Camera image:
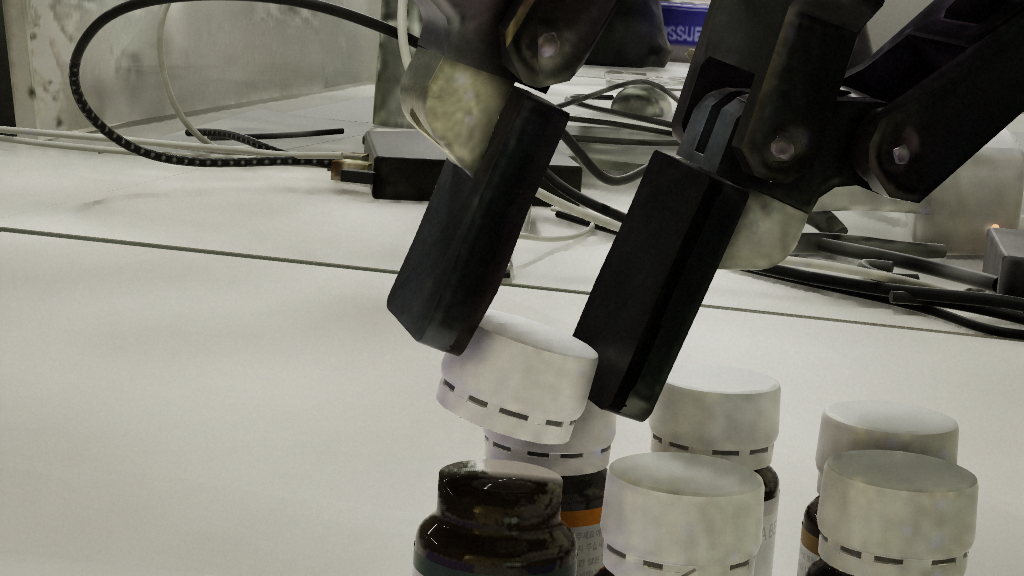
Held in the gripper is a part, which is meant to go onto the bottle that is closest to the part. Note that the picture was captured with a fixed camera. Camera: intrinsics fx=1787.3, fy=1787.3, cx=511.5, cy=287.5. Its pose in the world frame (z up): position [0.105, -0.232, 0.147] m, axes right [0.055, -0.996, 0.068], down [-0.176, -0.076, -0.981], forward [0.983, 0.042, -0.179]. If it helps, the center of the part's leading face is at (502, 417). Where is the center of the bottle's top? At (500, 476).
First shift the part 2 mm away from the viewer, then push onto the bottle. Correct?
No. That move goes the wrong way. Swing the part's upper end 14° to the left, pivoting on its bottom. Move the part 2 mm toward the viewer. Then guide it straight on.

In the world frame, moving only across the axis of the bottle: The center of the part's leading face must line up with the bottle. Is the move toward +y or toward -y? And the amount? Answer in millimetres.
0 mm

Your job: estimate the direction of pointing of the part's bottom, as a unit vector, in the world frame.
[-0.03, 0.24, -0.97]

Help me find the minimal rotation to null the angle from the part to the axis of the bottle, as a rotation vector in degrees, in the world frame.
[-14, -2, 0]

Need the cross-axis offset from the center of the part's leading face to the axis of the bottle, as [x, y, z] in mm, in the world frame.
[-2.3, -0.5, 0.0]
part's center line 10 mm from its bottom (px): (523, 354)
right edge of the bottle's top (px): (563, 480)
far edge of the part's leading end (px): (502, 402)
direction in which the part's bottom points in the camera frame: [-0.31, 0.94, 0.15]
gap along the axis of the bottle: 8 mm
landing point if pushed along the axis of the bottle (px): (498, 472)
